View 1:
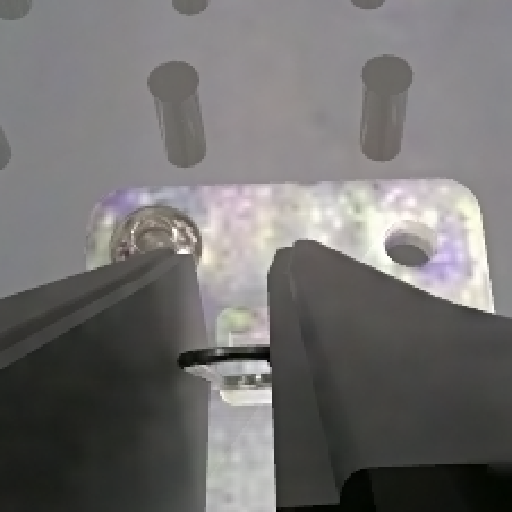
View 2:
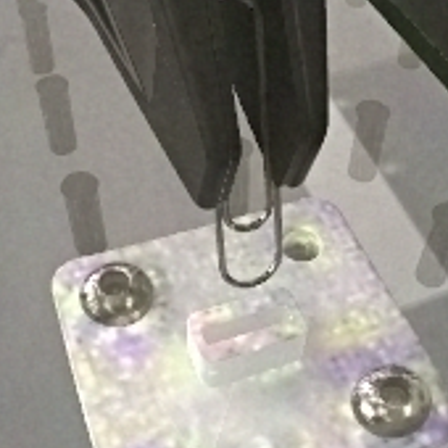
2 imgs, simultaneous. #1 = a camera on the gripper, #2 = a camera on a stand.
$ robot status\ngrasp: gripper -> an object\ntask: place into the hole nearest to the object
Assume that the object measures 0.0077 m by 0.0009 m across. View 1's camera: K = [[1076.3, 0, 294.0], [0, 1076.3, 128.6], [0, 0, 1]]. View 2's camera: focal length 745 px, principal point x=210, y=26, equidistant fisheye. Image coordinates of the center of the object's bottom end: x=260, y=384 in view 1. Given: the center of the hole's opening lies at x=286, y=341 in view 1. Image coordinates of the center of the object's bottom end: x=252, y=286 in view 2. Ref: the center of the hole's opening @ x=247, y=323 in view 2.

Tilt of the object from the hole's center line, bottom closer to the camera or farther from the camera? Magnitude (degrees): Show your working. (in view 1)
Bottom at x=260, y=384
30 mm back along its center line: x=229, y=360
If it were straight, that would be at x=242, y=214
The difference has a component of 134.6 px closer to the camera
At about 15.06 px/mm, that's 134.6 / 15.06 = 8.9 mm
Its top leans asin(8.9 / 30) = 17° that way, so its bottom points farther from the camera
Answer: farther, 17°

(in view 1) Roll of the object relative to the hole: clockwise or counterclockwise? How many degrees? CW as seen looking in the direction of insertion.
counterclockwise, 2°

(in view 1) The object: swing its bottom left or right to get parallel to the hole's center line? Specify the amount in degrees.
left, 3°

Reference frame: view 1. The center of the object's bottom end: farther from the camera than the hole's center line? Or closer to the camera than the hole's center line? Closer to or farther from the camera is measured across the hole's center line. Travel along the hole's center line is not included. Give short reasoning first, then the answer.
View 1: bottom at x=260, y=384, hole at x=286, y=341
View 2: bottom at x=252, y=286, hole at x=247, y=323
Let g be the gap along the axis, d the offset away from view 1's camera, and s the offset to the right in view 1
s ≈ -2.5 mm
In view 1 it looks -3.5 mm out along the axis: 0.38 g + 0.92 d + 0.03 s = -3.5
In view 2 it looks 4.3 mm out along the axis: 0.52 g - 0.76 d - 0.38 s = 4.3
Solving: g = 0.6 mm, d = -4.0 mm
Answer: closer
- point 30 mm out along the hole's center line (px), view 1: x=276, y=162
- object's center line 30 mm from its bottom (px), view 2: x=235, y=38
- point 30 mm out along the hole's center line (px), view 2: x=257, y=129
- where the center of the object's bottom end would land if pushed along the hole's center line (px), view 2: x=252, y=289
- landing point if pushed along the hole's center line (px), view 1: x=261, y=387

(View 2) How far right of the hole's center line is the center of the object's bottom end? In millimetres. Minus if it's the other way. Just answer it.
0.4
